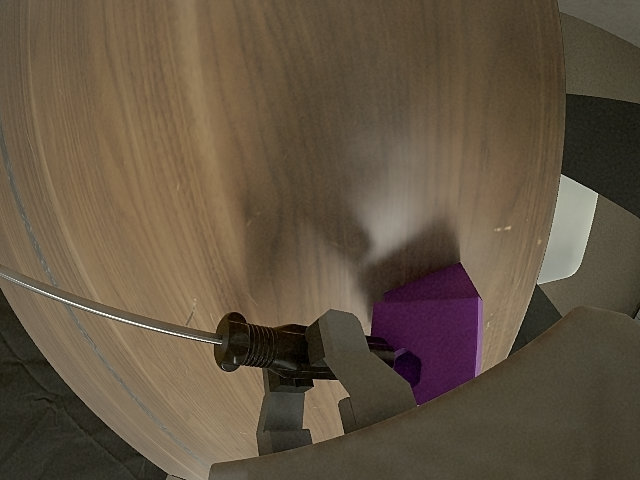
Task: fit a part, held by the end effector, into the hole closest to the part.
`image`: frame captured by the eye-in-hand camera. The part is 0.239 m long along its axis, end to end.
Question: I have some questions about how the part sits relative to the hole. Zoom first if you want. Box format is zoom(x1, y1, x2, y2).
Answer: zoom(230, 240, 470, 480)
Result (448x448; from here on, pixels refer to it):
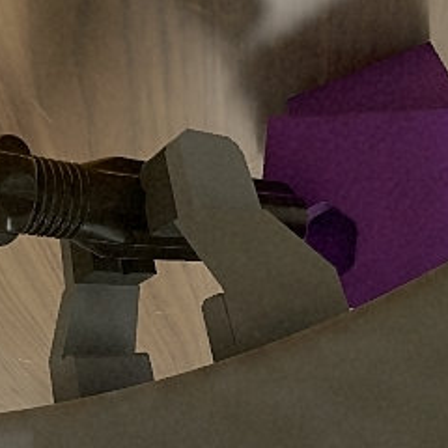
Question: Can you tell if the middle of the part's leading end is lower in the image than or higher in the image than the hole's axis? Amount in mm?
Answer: higher, 6 mm
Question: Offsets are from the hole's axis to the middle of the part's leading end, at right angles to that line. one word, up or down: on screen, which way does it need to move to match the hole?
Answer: down
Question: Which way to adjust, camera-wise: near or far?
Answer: Near.
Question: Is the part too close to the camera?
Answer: No.
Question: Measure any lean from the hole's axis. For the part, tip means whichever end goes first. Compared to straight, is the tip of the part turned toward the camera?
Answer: Yes
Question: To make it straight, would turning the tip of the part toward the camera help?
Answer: No
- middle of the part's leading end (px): (285, 221)
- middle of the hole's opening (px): (320, 243)
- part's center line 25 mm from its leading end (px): (222, 217)
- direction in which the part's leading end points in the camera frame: [0.79, 0.31, 0.53]
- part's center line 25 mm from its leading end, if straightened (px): (238, 218)
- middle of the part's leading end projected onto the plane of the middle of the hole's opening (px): (290, 221)
